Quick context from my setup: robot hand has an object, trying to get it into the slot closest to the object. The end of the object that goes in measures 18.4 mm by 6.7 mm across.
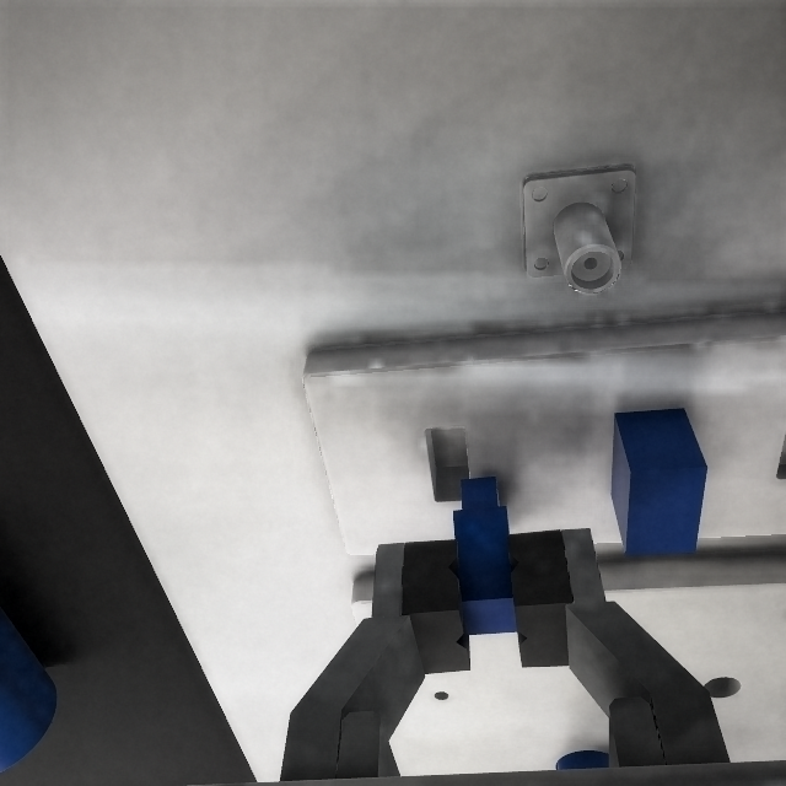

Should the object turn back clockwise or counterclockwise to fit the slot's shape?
clockwise
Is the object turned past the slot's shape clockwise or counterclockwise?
counterclockwise
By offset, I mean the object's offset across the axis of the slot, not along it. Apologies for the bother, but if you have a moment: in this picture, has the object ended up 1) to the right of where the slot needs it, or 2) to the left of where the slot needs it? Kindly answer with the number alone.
1
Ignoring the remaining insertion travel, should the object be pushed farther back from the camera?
No.
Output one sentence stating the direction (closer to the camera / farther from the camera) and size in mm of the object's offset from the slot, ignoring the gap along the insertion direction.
The object is 9.9 mm farther from the camera.
